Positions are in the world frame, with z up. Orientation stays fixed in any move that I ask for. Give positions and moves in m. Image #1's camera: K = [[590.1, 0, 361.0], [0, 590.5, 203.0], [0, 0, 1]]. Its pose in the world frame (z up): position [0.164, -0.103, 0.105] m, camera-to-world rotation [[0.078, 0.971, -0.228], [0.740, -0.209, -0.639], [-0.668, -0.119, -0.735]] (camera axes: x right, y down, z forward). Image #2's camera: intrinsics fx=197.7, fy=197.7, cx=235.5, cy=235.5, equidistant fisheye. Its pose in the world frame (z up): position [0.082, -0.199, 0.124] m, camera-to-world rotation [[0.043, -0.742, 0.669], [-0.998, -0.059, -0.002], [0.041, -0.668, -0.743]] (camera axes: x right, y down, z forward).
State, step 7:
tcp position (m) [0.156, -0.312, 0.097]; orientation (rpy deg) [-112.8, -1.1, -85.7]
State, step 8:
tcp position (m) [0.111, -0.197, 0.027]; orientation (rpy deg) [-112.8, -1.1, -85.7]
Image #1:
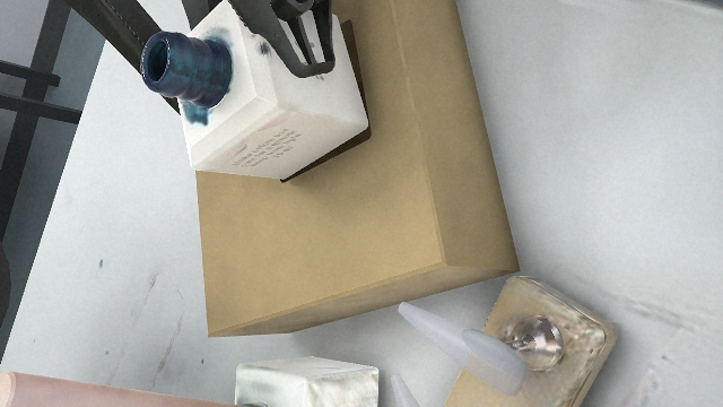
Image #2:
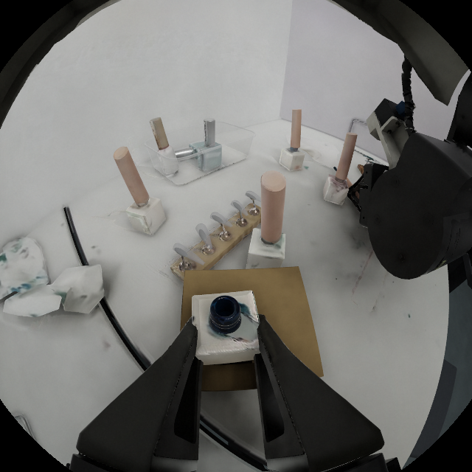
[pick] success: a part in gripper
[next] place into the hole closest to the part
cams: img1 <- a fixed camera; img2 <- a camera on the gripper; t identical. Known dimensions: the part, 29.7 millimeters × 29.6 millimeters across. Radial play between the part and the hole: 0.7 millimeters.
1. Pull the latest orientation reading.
[-112.8, -1.1, -85.7]
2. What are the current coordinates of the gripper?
[0.111, -0.197, 0.027]
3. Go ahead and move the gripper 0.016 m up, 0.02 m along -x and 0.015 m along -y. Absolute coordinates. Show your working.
Now at [0.111, -0.197, 0.027]
Move by [-0.020, -0.015, 0.016]
x: 0.111 - 0.020 = 0.091
y: -0.197 - 0.015 = -0.212
z: 0.027 + 0.016 = 0.043
=> [0.091, -0.212, 0.043]
